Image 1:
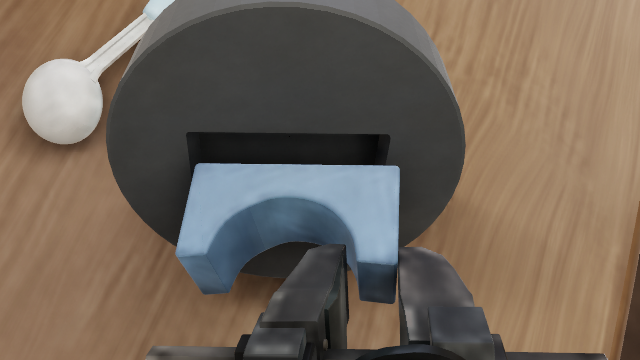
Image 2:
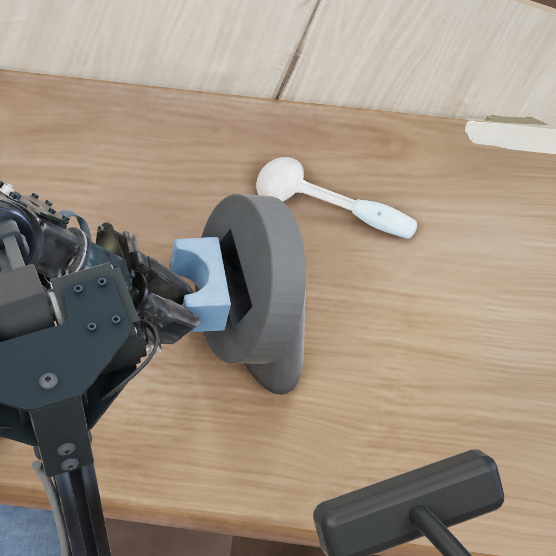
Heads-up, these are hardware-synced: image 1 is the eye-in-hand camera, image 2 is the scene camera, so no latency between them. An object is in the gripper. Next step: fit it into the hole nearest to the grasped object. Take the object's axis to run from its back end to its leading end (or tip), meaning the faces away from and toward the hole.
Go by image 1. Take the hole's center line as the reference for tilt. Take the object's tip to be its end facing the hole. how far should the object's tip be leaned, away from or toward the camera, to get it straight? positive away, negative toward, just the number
+15°
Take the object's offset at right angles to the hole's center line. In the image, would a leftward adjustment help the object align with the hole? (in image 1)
Yes
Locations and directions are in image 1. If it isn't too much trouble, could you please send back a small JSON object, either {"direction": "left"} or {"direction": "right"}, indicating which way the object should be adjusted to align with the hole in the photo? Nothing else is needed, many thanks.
{"direction": "left"}
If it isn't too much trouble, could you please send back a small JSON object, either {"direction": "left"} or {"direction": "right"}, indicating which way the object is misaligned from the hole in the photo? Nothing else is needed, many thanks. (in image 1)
{"direction": "right"}
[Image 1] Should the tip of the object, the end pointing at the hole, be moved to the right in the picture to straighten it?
No
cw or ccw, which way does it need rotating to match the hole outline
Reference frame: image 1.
cw
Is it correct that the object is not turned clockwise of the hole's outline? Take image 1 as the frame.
Yes
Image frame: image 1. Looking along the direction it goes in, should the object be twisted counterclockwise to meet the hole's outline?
No.
